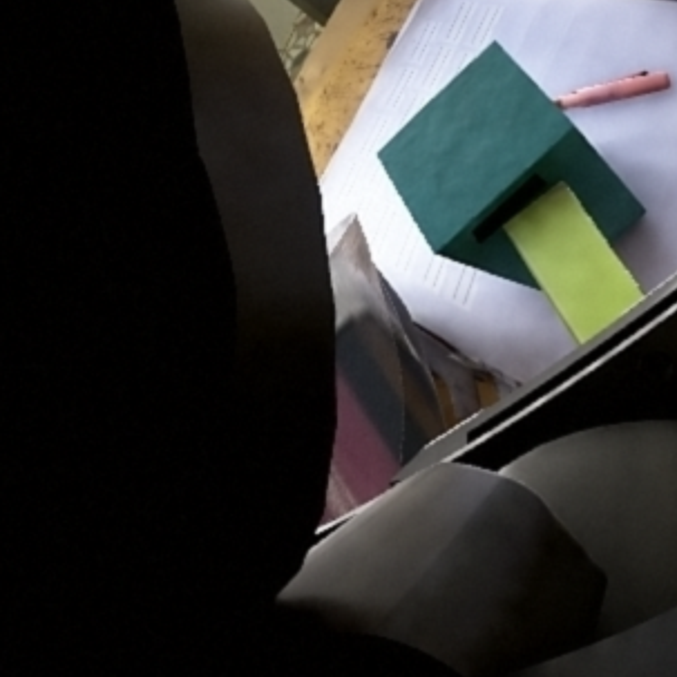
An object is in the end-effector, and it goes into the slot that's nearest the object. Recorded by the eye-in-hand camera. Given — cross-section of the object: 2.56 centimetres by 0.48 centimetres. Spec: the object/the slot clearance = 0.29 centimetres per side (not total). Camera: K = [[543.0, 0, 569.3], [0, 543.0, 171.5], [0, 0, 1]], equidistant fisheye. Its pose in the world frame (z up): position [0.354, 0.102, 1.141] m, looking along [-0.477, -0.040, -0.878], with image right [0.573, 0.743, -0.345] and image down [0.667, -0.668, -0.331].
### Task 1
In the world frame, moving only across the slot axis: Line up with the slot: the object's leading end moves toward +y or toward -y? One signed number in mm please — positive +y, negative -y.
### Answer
-7
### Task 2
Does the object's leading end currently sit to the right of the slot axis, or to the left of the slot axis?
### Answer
Right
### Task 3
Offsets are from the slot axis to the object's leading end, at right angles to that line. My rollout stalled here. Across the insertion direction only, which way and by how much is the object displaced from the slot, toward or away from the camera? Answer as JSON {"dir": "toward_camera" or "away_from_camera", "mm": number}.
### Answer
{"dir": "away_from_camera", "mm": 5}
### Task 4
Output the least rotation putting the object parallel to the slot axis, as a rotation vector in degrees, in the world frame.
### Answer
[0, -3, 5]
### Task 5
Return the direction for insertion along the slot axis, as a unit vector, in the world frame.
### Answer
[-1.00, 0.00, 0.00]
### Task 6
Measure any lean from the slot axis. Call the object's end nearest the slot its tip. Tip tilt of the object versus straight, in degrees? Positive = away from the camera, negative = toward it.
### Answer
-4°
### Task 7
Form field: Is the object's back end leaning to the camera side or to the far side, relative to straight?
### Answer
The back end leans 4° to the far side.
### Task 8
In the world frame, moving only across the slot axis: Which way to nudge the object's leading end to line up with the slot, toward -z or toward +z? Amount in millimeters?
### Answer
+z, 6 mm
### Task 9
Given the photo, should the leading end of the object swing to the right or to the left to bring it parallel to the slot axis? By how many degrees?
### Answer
Left, 4°
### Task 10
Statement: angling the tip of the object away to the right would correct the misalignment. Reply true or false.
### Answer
false
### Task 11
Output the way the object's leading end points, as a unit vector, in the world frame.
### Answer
[-1.00, 0.08, 0.05]
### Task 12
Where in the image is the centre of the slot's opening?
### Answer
(507, 210)
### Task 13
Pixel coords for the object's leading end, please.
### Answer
(534, 205)
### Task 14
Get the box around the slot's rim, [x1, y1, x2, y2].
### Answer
[465, 173, 548, 244]
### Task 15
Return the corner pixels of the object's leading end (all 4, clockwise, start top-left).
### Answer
(502, 226), (562, 180), (566, 184), (507, 228)
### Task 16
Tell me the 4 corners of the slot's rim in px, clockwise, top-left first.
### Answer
(465, 237), (535, 173), (548, 183), (481, 244)
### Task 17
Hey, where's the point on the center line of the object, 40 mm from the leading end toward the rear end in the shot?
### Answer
(599, 302)
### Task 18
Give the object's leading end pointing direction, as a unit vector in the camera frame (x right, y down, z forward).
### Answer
[-0.53, -0.74, 0.43]
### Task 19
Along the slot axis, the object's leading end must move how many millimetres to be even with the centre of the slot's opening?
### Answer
2 mm
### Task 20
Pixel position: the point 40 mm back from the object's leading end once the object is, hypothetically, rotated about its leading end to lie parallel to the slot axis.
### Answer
(606, 295)
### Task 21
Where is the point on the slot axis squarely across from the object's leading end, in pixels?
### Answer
(510, 214)
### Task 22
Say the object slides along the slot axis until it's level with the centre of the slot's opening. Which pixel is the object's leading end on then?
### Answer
(531, 200)
